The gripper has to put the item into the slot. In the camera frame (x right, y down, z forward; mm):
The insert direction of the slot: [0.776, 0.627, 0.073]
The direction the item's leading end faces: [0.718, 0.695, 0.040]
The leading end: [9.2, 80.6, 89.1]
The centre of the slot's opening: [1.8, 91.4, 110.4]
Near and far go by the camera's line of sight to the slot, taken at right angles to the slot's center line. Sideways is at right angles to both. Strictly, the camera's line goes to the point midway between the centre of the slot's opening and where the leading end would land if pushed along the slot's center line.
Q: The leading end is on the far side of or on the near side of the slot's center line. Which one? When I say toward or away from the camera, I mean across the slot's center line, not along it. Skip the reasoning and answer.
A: near side
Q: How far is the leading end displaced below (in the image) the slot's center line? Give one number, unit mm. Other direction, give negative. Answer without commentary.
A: 1
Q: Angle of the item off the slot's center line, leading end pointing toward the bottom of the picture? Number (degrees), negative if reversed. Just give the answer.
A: 5.3
